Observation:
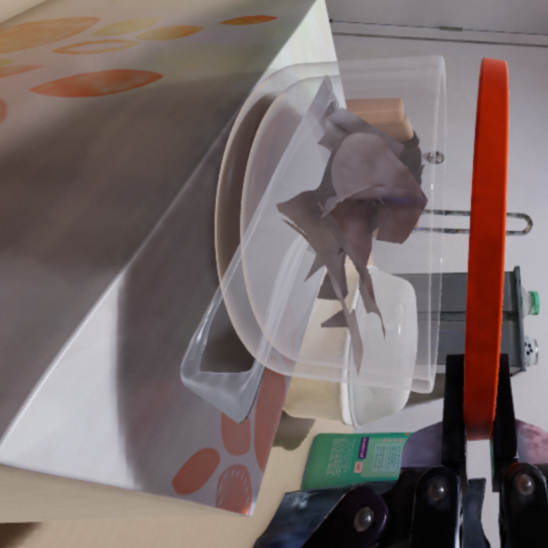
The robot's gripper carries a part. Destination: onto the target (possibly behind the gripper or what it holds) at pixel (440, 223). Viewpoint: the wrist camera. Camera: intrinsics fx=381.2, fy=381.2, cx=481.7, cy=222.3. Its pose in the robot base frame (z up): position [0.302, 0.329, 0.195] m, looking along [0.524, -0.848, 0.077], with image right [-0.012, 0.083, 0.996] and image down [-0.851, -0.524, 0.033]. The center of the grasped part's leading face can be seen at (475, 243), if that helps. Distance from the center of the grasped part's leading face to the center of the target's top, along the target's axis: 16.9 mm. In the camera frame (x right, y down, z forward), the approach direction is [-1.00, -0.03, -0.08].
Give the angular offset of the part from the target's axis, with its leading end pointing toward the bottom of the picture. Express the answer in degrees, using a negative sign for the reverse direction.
-1
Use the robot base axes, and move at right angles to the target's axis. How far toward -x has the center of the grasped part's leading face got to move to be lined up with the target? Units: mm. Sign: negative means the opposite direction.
-13
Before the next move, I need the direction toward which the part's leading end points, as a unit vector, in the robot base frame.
[0.05, -0.07, -1.00]
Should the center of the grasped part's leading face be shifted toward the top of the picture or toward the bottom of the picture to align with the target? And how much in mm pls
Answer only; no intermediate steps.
Up, 9 mm
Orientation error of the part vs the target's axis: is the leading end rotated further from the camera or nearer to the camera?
Further
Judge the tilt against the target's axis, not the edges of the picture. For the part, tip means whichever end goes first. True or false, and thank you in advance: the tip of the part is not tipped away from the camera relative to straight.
False
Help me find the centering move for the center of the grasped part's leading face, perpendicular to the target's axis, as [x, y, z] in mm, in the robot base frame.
[13.0, -4.7, 0.0]
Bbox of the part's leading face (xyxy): [463, 57, 483, 440]
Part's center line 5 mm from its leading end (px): (486, 244)
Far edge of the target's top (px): (443, 226)
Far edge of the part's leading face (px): (478, 241)
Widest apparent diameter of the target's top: 338 px
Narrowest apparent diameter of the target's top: 12 px
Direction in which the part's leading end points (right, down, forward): [-1.00, -0.04, 0.01]
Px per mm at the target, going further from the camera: 0.1
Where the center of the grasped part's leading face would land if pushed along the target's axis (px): (438, 242)
